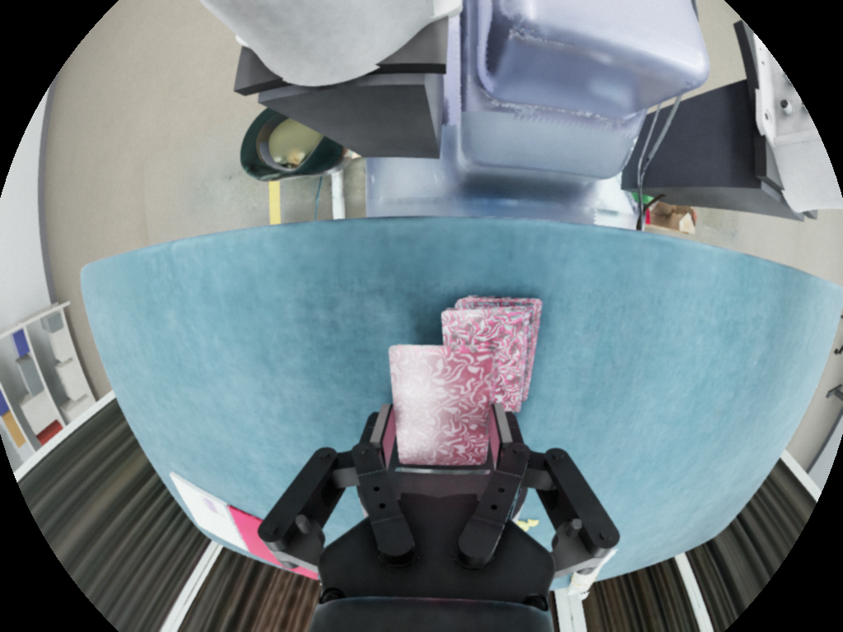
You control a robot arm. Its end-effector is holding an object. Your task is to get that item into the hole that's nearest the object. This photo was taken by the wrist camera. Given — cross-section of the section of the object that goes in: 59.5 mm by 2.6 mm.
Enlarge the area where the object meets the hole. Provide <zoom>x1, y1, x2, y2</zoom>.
<zoom>340, 320, 520, 500</zoom>
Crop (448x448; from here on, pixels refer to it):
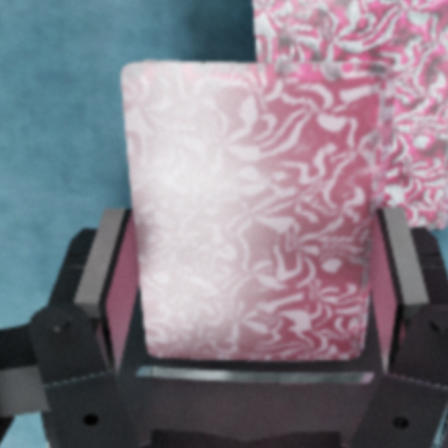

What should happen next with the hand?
Shift the object 4 mm nearer to the camera. Then slide it straight in.

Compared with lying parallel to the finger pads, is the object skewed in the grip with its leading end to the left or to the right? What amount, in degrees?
Left, 1.1°
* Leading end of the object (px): x=255, y=360
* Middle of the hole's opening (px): x=255, y=377
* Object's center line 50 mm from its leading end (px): x=259, y=216
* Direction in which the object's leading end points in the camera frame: [0.02, 0.95, 0.31]
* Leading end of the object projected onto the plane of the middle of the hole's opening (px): x=255, y=367
